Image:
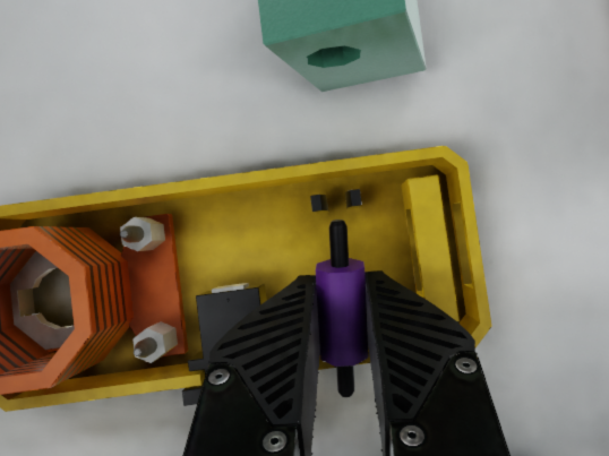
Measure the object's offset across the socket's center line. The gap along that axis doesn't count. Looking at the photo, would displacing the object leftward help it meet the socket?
No
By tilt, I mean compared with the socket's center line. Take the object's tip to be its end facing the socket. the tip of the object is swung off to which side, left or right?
right
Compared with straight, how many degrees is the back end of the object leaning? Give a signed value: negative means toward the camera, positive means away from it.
+13.5°
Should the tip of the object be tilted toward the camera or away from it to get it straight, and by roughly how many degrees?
Away from the camera, 13.5°
